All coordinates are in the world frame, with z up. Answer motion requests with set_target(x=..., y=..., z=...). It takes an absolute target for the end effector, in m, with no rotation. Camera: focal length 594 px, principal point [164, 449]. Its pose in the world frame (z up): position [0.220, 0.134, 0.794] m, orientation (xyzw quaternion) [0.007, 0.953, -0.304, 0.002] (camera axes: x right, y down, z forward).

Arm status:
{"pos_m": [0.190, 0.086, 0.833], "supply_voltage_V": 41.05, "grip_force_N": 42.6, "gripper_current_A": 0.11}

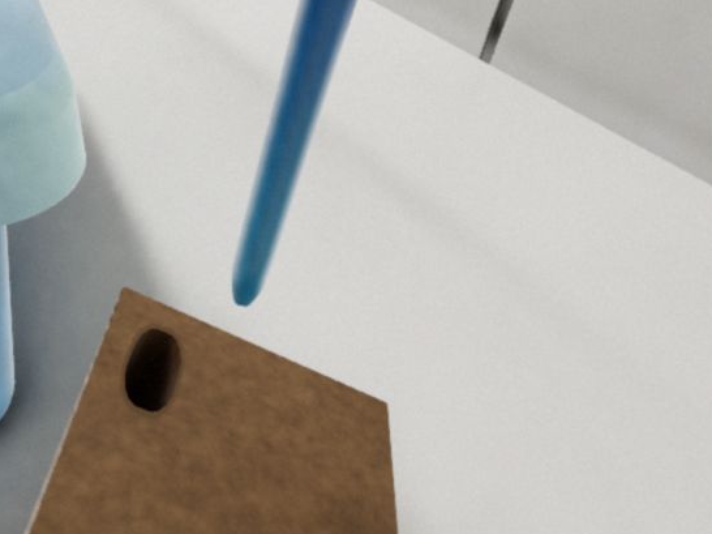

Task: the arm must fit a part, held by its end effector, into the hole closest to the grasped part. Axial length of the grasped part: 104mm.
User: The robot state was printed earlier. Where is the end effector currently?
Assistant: [0.190, 0.086, 0.833]

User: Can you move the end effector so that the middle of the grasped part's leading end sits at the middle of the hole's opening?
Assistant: set_target(x=0.200, y=0.079, z=0.815)
